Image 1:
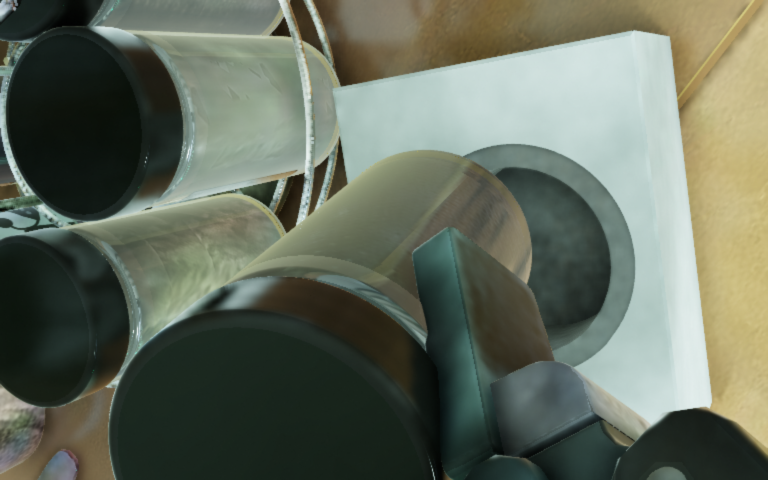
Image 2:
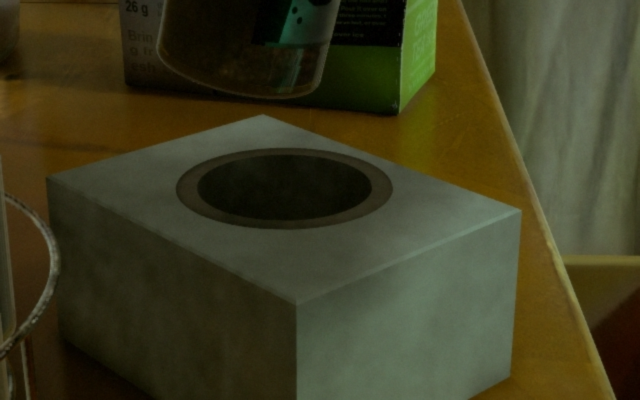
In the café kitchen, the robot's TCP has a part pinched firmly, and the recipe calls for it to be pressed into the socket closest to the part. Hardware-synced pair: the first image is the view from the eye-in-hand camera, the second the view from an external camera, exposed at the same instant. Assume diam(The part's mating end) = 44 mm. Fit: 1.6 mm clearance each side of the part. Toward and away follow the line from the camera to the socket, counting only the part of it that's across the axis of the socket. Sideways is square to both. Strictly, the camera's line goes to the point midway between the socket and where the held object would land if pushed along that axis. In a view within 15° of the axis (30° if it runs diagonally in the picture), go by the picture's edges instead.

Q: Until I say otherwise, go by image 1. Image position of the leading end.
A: [432, 246]
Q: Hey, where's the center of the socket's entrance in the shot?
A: [514, 262]
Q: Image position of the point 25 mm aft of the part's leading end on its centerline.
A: [402, 287]
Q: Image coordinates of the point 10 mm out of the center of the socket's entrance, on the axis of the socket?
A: [501, 271]
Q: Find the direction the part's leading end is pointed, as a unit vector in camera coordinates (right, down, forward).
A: [0.28, -0.31, 0.91]
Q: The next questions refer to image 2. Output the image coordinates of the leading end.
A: [237, 69]
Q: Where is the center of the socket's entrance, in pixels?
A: [284, 185]
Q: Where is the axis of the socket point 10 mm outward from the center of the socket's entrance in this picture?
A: [284, 150]
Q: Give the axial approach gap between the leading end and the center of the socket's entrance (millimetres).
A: 32
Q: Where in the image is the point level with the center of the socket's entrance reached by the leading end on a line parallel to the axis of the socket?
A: [239, 181]
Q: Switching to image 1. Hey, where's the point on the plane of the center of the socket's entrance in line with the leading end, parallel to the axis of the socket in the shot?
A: [482, 222]
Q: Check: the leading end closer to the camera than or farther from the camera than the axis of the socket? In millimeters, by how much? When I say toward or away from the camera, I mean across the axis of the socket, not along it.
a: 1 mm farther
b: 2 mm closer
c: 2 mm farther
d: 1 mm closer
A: c
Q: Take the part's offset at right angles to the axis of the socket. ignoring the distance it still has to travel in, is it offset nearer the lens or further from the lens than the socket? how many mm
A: further from the lens, 2 mm
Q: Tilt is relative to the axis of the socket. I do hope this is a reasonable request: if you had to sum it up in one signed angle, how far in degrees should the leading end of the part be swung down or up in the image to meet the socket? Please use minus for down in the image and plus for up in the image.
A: -12°
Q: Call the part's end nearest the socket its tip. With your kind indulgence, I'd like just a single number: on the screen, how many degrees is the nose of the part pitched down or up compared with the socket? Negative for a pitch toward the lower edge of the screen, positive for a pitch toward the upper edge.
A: +12°
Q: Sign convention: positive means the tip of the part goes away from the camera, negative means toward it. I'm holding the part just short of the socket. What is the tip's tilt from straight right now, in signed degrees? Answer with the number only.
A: 5
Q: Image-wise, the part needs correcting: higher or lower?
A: Lower
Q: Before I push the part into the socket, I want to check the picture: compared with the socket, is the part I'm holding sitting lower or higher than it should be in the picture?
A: higher
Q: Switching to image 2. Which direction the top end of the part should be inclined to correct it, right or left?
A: It should be inclined to the left.
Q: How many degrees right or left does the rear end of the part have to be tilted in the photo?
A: 13° left.
